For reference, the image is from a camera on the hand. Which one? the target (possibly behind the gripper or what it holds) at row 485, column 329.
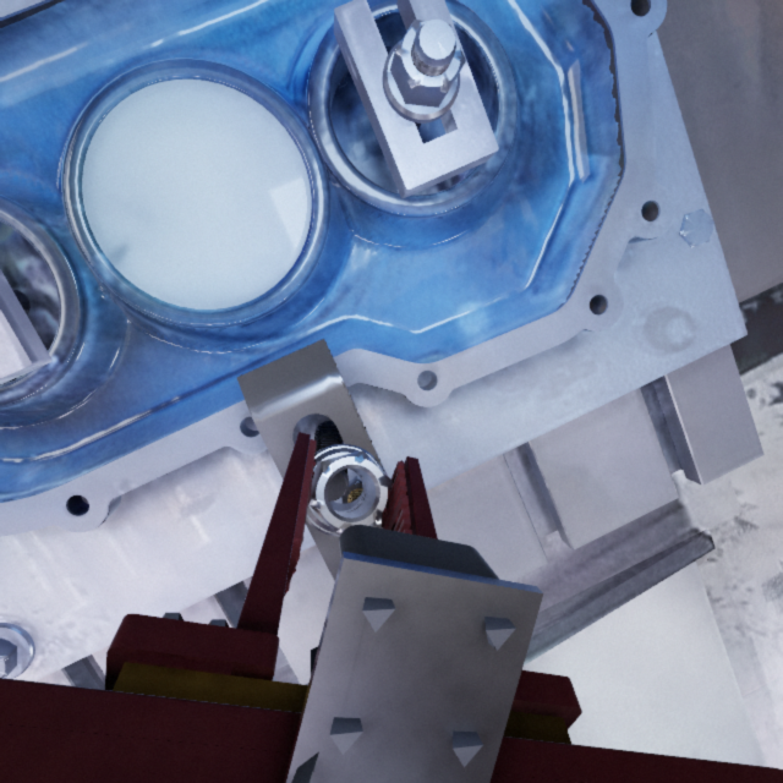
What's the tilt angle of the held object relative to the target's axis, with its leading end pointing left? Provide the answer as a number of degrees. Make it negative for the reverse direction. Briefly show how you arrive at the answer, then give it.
Leading end at (341, 489)
20 mm back along its center line: (350, 492)
If it were straight, that would be at (343, 510)
The difference has a component of 7.4 px right
At about 3.18 px/mm, that's 7.4 / 3.18 = 2.3 mm
Its back end leans asin(2.3 / 20) = 7° that way, so its leading end points left
Answer: 7
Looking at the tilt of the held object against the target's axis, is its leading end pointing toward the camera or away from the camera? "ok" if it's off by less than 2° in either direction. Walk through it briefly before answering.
Leading end at (341, 489)
20 mm back along its center line: (350, 492)
If it were straight, that would be at (343, 510)
The difference has a component of 16.6 px toward the camera
At about 3.03 px/mm, that's 16.6 / 3.03 = 5.5 mm
Its back end leans asin(5.5 / 20) = 16° that way, so its leading end points away from the camera
Answer: Away
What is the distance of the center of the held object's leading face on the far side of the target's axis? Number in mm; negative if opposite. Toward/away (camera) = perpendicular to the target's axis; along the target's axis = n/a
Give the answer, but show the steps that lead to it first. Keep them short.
Leading end at (341, 489), target at (329, 485)
Gap along the axis ≈ 10.9 mm
Pushed straight on, it lands at (340, 479)
Its miss has a component of 5.0 px toward the camera
Scale that way ≈ 2.55 px/mm
Offset = 5.0 / 2.55 = 2.0 mm
Answer: -2.0
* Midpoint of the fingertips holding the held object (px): (351, 473)
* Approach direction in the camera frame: [-0.13, -0.14, 0.98]
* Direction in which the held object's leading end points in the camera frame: [-0.23, 0.14, 0.96]
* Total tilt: 17°
